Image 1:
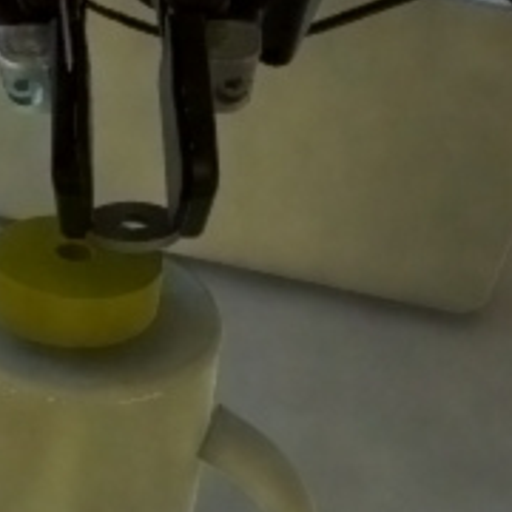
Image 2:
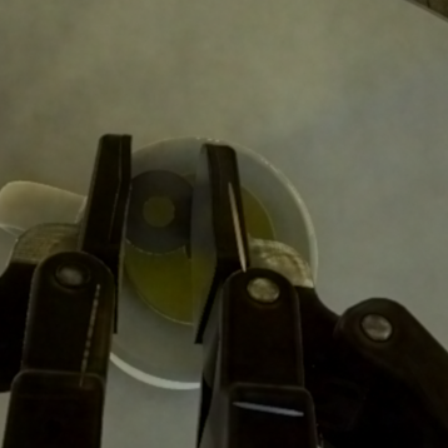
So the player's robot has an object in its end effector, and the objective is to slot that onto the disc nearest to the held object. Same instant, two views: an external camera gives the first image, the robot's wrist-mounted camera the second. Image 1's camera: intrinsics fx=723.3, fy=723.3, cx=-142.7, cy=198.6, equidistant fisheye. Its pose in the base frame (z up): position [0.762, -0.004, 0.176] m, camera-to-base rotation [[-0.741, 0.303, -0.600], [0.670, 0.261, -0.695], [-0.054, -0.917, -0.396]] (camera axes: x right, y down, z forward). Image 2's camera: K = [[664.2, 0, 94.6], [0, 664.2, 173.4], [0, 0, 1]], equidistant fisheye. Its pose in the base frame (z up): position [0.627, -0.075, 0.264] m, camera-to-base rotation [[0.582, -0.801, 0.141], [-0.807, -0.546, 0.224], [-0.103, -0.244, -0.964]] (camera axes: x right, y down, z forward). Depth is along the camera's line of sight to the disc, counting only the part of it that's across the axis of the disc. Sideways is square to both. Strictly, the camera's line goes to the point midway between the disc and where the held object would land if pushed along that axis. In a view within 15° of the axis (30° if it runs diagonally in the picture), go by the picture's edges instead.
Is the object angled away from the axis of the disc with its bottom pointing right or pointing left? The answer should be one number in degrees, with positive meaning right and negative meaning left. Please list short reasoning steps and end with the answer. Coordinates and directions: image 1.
Bottom at (132, 230)
10 mm back along its center line: (132, 179)
If it were straight, that would be at (137, 180)
The difference has a component of 4.5 px left
At about 5.4 px/mm, that's 4.5 / 5.4 = 0.8 mm
Its top leans asin(0.8 / 10) = 5° that way, so its bottom points right
Answer: 5

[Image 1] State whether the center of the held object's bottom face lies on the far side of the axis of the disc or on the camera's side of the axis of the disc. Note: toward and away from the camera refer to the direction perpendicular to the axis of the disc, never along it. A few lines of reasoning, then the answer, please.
Bottom at (132, 230), disc at (75, 251)
Gap along the axis ≈ 8.3 mm
Pushed straight on, it lands at (127, 269)
Its miss has a component of 12.8 px towards the camera
Scale that way ≈ 2.39 px/mm
Offset = 12.8 / 2.39 = 5.4 mm
Answer: camera's side

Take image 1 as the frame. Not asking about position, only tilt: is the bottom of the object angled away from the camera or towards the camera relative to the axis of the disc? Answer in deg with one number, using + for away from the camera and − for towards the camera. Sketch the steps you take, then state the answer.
Bottom at (132, 230)
10 mm back along its center line: (132, 179)
If it were straight, that would be at (137, 180)
The difference has a component of 0.5 px away from the camera
At about 2.02 px/mm, that's 0.5 / 2.02 = 0.2 mm
Its top leans asin(0.2 / 10) = 1° that way, so its bottom points towards the camera
Answer: -1
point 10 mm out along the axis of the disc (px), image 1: (78, 205)
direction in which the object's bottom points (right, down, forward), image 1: [0.12, 0.93, 0.35]
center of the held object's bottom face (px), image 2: (158, 212)
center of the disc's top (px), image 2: (200, 246)
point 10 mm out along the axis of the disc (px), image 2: (203, 240)
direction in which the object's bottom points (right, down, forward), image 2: [0.02, 0.21, 0.98]
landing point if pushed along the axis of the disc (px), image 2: (158, 219)
